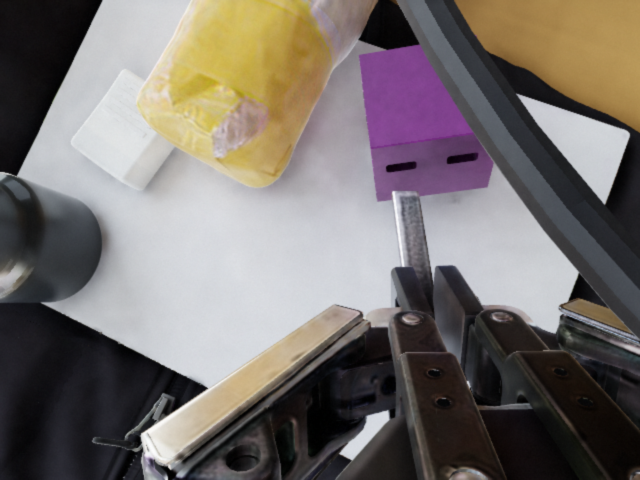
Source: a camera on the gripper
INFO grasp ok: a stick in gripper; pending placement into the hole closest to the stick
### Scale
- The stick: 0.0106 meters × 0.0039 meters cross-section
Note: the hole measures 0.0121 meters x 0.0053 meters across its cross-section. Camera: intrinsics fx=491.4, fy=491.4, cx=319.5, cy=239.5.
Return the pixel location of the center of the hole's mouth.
(401,167)
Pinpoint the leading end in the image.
(404,192)
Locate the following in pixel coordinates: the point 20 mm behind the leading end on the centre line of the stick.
(411,237)
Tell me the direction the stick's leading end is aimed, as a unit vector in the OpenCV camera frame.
[-0.04, -0.89, 0.45]
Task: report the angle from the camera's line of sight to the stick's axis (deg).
58
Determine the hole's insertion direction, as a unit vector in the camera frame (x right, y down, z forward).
[-0.05, -0.89, 0.46]
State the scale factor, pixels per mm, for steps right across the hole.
2.5
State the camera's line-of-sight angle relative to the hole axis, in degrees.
56
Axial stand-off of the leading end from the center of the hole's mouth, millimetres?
10.7 mm
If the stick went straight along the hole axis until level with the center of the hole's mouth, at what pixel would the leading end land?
(401,170)
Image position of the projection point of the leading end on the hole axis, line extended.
(404,189)
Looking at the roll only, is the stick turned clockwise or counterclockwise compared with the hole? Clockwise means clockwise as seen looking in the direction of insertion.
Clockwise
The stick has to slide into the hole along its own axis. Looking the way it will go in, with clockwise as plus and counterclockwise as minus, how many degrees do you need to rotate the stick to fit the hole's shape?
-13°
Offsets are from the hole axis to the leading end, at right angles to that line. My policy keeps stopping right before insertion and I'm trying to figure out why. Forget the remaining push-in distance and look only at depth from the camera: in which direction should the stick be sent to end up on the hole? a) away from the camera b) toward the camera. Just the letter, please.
b
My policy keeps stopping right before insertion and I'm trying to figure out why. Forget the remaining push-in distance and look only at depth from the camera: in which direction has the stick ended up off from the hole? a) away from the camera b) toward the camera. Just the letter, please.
a
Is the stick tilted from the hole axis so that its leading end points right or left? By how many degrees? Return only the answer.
1° right
